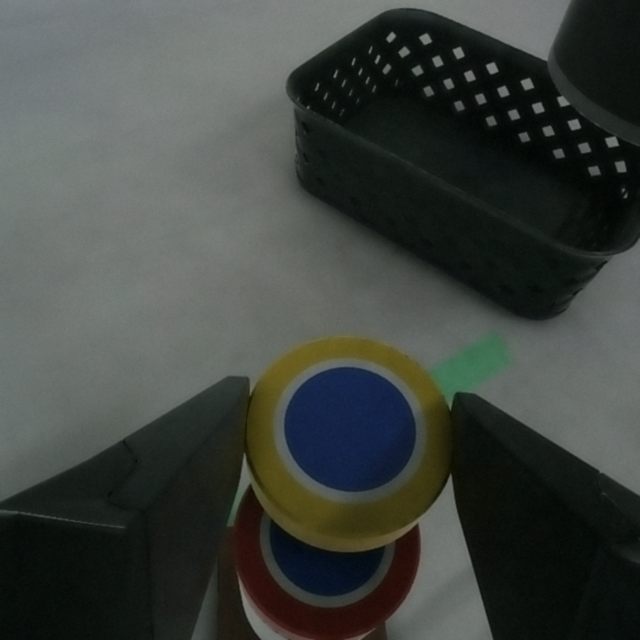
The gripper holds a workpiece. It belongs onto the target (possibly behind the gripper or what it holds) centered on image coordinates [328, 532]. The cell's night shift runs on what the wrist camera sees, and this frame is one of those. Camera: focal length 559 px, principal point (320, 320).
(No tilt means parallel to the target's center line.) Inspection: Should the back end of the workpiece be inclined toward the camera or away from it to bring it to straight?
The back end should be inclined 3° away from the camera.

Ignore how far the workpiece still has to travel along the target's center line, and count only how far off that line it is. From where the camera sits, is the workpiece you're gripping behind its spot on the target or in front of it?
Behind

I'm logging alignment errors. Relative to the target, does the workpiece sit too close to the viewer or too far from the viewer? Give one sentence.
It sits too far from the viewer.

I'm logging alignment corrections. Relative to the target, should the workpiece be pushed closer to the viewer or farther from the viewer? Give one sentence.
It should be pushed closer to the viewer.
